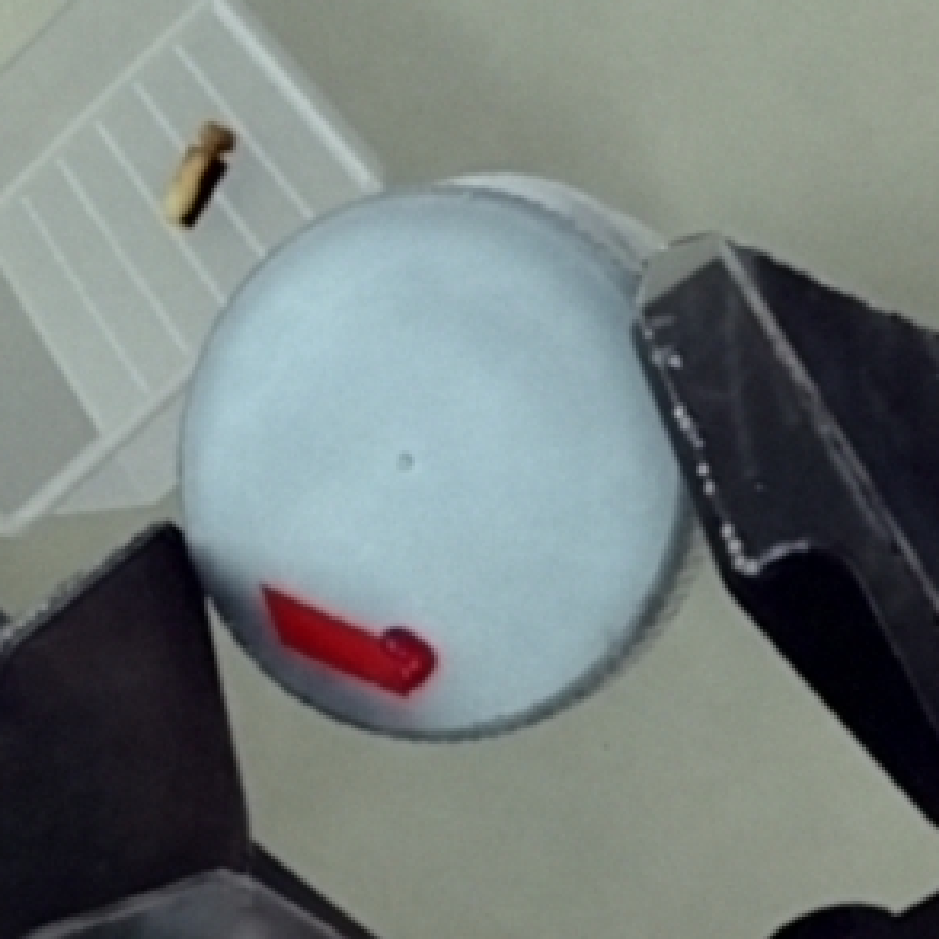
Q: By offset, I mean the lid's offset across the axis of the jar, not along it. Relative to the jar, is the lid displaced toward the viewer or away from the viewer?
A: Toward the viewer

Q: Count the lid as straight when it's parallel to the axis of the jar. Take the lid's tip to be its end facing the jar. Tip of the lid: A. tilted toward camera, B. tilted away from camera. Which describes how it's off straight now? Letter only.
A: A

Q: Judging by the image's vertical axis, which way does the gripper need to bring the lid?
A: Up

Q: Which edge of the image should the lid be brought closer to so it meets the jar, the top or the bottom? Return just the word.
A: top

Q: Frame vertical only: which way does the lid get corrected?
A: Toward the top

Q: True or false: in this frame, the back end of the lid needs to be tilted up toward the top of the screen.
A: True

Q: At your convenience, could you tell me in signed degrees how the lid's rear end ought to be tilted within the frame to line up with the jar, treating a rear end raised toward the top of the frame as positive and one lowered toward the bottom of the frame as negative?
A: +3°
